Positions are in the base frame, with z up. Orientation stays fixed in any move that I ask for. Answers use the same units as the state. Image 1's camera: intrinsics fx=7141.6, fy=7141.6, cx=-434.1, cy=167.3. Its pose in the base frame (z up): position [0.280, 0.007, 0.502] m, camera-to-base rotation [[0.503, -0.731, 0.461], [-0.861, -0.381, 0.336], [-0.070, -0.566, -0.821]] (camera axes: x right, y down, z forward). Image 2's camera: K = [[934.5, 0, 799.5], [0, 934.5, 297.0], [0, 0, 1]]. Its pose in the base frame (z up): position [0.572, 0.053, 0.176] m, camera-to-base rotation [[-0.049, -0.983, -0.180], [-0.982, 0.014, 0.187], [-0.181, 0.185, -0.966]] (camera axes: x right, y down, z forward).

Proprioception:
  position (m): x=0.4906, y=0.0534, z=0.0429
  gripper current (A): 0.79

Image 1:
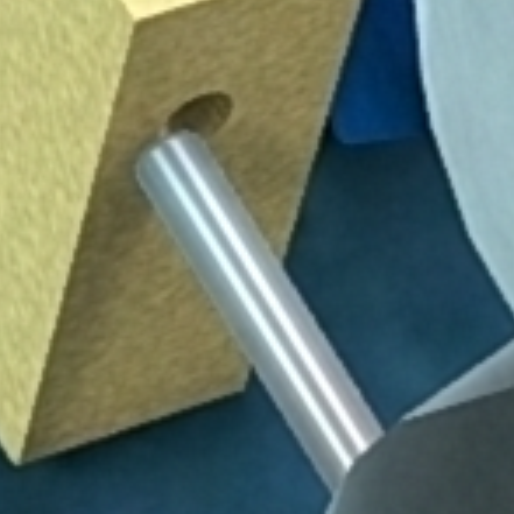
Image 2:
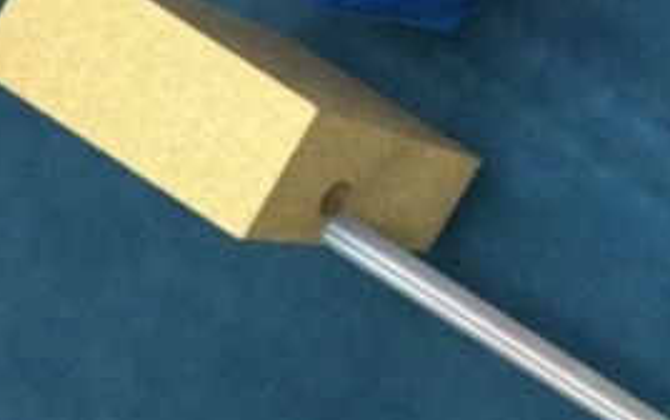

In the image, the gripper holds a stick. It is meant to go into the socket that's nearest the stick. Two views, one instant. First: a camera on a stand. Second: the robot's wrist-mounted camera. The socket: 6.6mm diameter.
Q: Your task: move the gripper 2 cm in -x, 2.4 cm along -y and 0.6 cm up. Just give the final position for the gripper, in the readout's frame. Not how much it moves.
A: x=0.4706, y=0.0294, z=0.0489

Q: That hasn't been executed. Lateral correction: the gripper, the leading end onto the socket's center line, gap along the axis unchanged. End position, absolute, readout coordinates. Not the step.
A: x=0.4938, y=0.0513, z=0.0417
